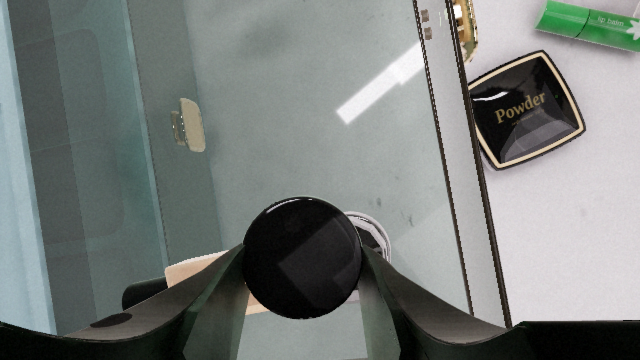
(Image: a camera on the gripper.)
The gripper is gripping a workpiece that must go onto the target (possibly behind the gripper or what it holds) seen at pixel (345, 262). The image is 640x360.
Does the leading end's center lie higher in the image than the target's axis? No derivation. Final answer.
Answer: yes

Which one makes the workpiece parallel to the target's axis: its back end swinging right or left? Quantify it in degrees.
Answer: left, 11.2°

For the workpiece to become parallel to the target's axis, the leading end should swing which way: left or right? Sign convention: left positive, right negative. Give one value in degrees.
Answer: -11.2

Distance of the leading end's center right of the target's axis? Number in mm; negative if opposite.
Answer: -15

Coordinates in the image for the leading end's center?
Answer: (303, 249)

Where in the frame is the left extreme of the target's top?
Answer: (303, 260)

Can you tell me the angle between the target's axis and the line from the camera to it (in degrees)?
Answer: 14.7°

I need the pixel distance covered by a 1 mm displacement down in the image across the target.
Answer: 2.2

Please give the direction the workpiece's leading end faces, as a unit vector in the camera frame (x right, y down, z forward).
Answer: [-0.01, 0.03, 1.00]

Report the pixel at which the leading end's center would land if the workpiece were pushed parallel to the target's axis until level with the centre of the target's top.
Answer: (313, 241)
